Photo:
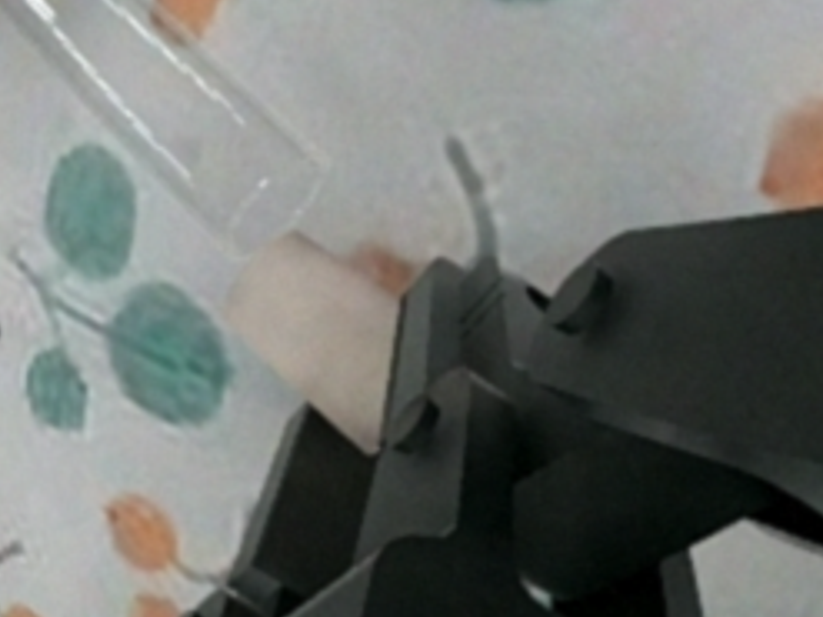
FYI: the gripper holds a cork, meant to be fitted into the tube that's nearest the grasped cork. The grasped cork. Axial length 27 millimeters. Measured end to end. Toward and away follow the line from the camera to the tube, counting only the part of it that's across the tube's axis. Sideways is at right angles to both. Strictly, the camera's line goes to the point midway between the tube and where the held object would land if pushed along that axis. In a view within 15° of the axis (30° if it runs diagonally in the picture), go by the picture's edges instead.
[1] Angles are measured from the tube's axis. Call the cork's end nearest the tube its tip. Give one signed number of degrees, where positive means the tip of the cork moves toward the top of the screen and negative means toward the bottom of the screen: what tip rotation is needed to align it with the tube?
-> 5
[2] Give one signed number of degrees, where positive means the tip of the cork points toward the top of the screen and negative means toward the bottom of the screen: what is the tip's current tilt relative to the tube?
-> -5
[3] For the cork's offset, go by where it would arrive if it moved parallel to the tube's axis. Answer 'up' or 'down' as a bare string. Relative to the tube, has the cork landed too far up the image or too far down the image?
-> down
